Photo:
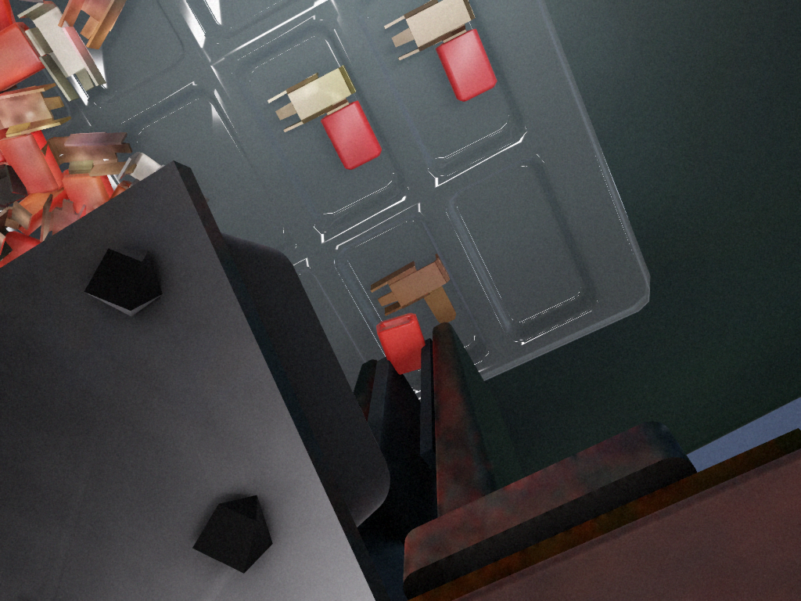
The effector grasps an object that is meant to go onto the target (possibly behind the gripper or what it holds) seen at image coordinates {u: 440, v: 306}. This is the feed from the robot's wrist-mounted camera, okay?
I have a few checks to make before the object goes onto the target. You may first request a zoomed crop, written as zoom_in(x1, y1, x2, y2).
zoom_in(320, 230, 490, 400)
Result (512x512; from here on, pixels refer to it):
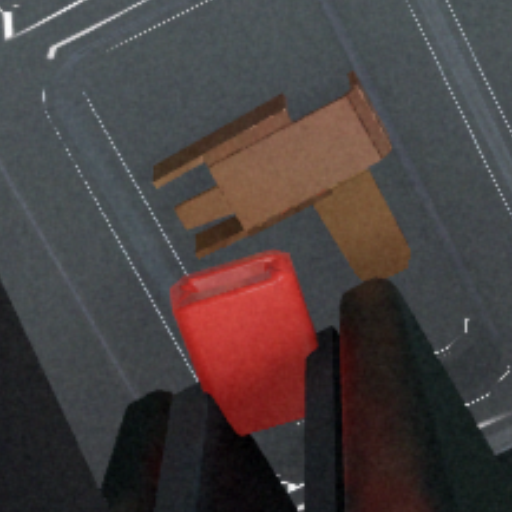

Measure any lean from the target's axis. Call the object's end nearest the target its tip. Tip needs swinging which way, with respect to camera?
Away from the camera.

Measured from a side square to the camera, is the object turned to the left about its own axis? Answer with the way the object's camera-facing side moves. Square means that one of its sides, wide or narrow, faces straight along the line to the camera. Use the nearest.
yes

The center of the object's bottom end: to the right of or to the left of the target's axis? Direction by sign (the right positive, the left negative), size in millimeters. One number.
-8.7

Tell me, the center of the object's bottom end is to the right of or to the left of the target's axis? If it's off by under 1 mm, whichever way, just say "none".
left

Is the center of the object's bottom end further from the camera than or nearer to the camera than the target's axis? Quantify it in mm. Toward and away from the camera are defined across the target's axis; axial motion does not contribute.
1.3 mm further

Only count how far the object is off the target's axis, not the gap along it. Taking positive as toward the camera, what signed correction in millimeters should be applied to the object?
+1.3 mm

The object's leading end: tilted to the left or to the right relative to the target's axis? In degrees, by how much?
2° left

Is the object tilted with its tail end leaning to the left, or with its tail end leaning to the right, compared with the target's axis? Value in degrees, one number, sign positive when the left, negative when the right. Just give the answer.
-2
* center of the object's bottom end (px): (251, 327)
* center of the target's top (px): (365, 231)
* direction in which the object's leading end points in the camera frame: [-0.09, -0.51, 0.85]
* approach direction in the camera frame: [-0.03, -0.36, 0.93]

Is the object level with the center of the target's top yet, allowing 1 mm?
no
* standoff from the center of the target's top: 10.2 mm
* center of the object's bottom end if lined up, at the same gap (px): (378, 288)
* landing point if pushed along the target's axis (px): (245, 267)
